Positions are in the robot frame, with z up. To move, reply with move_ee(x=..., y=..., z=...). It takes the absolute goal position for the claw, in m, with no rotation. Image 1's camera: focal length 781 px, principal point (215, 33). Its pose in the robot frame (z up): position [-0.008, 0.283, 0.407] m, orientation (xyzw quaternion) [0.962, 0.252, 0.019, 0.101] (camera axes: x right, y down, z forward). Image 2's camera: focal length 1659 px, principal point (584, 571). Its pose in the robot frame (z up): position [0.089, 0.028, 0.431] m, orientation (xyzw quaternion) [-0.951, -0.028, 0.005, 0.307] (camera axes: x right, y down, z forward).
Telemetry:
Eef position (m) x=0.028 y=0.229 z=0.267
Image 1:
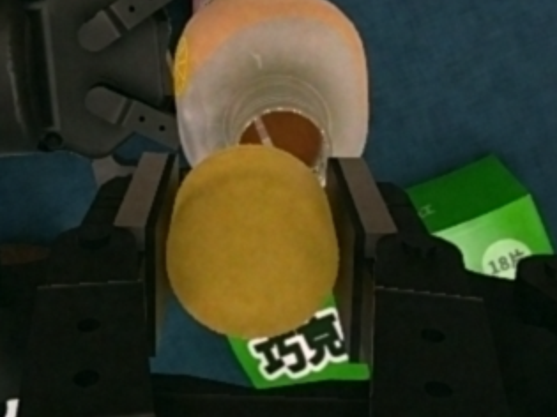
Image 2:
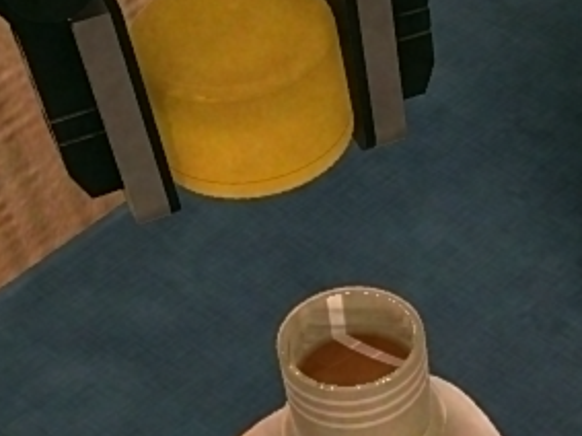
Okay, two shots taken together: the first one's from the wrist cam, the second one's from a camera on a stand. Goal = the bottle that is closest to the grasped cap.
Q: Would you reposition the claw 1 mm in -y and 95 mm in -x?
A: move_ee(x=-0.067, y=0.228, z=0.267)
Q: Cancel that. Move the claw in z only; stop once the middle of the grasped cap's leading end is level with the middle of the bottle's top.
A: move_ee(x=0.028, y=0.229, z=0.221)
